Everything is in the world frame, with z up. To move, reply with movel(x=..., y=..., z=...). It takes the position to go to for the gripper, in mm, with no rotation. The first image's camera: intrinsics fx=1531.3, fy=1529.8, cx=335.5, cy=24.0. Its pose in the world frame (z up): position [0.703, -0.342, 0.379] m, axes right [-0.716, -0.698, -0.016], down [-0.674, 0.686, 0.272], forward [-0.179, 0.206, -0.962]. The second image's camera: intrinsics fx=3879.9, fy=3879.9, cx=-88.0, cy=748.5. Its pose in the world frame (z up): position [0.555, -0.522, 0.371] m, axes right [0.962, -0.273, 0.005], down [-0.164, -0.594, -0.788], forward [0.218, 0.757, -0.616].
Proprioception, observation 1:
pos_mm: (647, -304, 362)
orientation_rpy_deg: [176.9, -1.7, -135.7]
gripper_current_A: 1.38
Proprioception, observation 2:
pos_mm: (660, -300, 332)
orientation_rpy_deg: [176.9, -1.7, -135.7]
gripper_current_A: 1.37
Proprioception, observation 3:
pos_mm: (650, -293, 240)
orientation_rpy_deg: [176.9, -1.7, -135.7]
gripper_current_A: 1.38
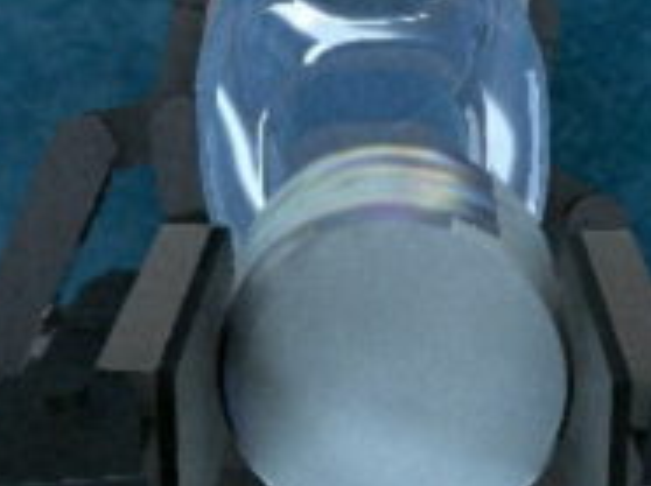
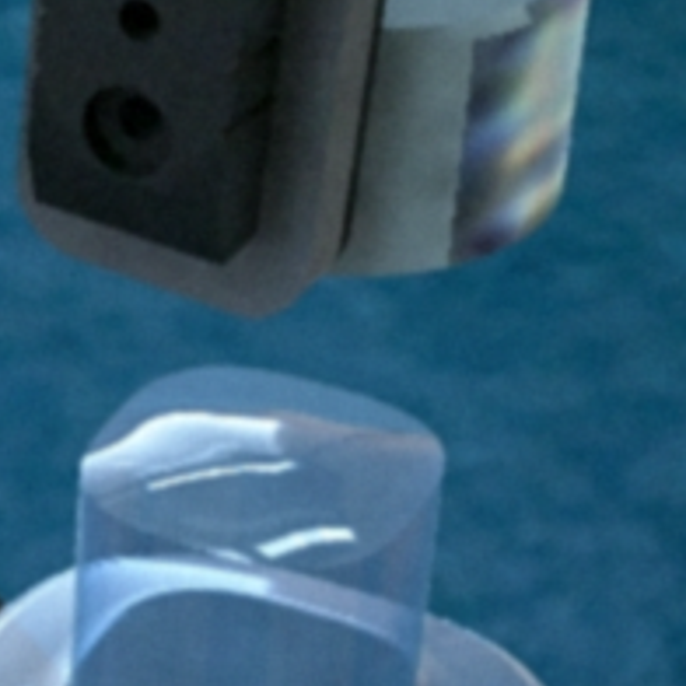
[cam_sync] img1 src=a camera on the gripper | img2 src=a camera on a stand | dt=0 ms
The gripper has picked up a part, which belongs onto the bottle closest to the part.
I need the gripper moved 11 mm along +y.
movel(x=650, y=-282, z=240)
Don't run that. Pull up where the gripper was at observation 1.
(647, -304, 362)
